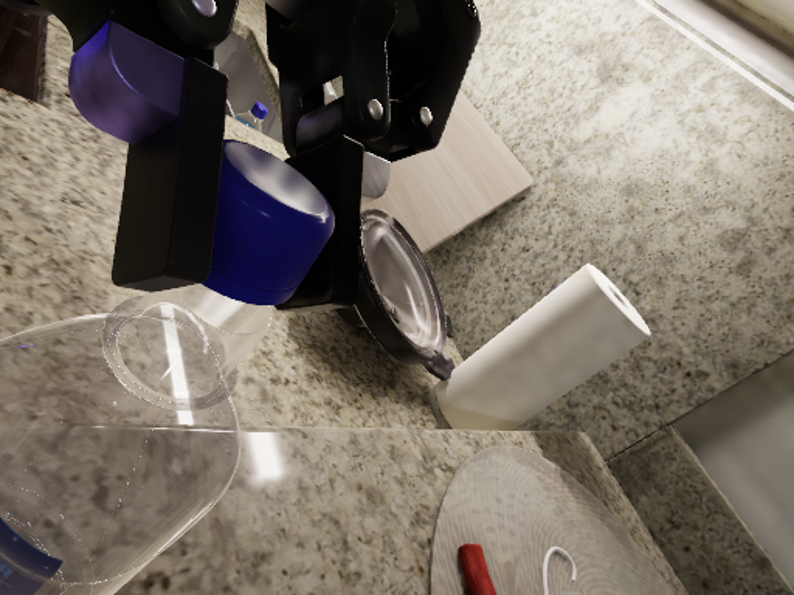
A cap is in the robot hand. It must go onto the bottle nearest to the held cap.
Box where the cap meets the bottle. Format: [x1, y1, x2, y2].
[60, 160, 320, 420]
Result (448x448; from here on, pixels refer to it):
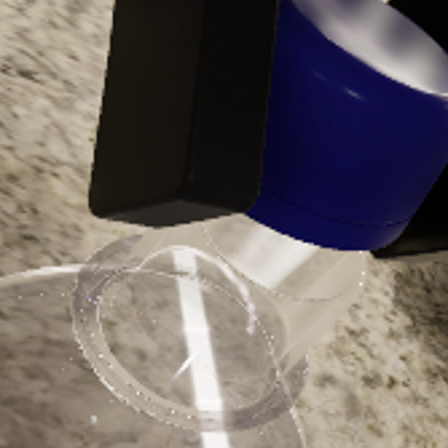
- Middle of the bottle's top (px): [282, 230]
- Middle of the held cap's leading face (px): [292, 166]
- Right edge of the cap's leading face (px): [400, 233]
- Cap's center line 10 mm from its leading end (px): [333, 101]
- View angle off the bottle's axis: 53.3°
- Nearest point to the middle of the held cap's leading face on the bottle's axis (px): [320, 185]
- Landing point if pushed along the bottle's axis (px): [255, 212]

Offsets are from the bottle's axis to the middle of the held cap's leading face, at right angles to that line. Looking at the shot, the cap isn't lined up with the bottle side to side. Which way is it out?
Left

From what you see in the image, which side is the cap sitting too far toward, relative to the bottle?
The left

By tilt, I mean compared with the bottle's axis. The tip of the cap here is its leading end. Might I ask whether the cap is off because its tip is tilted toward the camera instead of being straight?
Yes

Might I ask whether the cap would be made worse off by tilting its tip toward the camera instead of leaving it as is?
Yes

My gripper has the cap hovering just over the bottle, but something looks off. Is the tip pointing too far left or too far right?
Too far right.

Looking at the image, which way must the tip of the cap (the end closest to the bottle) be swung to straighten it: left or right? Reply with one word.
left
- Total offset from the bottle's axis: 3.8 mm
